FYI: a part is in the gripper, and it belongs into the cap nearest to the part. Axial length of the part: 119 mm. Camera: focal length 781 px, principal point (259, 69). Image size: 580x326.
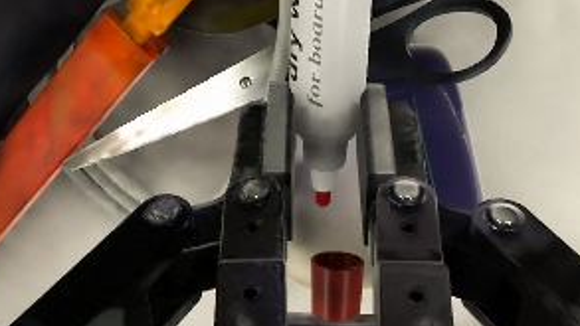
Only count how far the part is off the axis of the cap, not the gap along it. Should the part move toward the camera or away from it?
away

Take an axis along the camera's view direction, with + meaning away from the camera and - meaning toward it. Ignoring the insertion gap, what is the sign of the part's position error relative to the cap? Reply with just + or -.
-

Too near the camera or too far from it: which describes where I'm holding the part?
Too near the camera.

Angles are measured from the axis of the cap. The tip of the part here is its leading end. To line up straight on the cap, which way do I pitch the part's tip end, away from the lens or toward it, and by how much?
Toward the lens, 19°

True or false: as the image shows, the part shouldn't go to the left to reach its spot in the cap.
True

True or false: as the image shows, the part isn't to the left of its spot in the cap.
False

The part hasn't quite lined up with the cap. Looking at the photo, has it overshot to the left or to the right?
It has overshot to the left.
